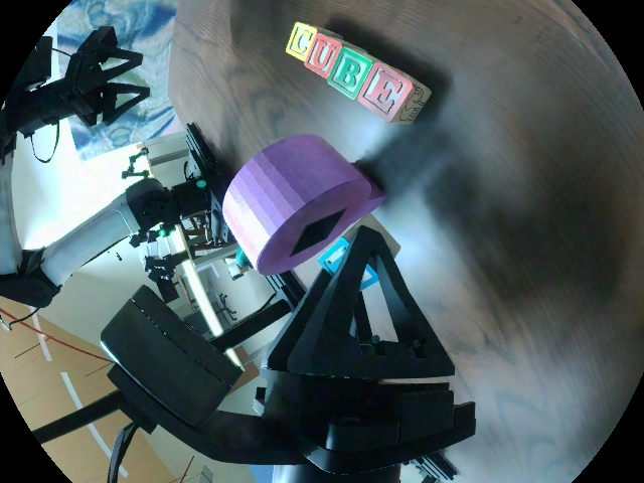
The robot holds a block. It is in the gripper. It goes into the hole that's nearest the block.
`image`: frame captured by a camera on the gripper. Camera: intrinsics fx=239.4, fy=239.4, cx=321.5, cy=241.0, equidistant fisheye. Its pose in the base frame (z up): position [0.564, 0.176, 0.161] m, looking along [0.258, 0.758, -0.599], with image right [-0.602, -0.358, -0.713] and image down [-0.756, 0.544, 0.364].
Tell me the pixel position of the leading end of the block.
(342, 235)
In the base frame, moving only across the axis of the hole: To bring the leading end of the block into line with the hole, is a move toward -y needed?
No
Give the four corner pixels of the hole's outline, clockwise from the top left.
(306, 226), (344, 209), (326, 238), (291, 255)
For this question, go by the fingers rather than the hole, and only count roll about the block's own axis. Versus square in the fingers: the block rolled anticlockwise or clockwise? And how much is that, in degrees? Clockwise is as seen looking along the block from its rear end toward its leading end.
Clockwise, 1.3°
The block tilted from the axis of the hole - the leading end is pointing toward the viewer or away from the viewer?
Toward
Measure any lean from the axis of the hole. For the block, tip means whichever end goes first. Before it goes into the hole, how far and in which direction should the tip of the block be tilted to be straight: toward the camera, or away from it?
12.3° away from the camera
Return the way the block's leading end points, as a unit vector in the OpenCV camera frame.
[-0.68, -0.73, 0.05]
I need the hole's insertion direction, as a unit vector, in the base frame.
[1.00, 0.00, 0.00]
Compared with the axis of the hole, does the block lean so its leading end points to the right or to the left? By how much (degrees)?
Left, 3.7°
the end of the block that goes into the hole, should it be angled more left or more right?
right
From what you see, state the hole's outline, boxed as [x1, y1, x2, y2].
[291, 209, 344, 255]
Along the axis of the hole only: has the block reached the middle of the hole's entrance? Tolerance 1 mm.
No
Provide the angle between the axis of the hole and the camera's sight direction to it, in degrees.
72.9°
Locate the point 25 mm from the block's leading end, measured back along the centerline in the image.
(371, 267)
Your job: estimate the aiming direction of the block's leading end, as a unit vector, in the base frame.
[0.97, -0.12, 0.19]
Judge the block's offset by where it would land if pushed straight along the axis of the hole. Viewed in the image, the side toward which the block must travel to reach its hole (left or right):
Left
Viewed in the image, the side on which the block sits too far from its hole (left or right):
Right
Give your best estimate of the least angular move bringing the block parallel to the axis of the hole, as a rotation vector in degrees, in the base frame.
[0, 11, 7]
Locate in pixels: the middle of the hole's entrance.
(317, 233)
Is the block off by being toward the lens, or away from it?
Toward the lens, 5.5 mm.
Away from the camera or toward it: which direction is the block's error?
Toward the camera.
